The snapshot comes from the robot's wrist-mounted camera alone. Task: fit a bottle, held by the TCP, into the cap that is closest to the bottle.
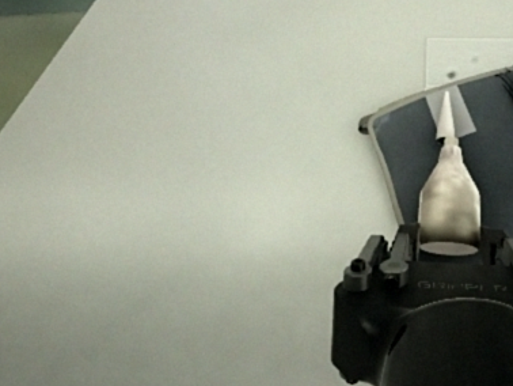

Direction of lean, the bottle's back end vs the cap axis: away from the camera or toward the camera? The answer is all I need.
Toward
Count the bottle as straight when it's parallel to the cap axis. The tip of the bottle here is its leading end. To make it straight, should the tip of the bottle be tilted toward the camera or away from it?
The tip should be tilted 4° toward the camera.
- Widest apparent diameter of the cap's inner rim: 16 px
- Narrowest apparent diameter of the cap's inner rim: 7 px
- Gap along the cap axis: 1.6 mm
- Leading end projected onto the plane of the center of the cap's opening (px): [451, 138]
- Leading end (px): [451, 140]
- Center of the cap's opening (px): [445, 141]
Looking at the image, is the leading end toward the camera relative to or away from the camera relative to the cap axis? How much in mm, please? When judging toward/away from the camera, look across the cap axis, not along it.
Unclear from this view: probably between 10.0 mm toward and 1.0 mm away. A closer look or another angle would help.
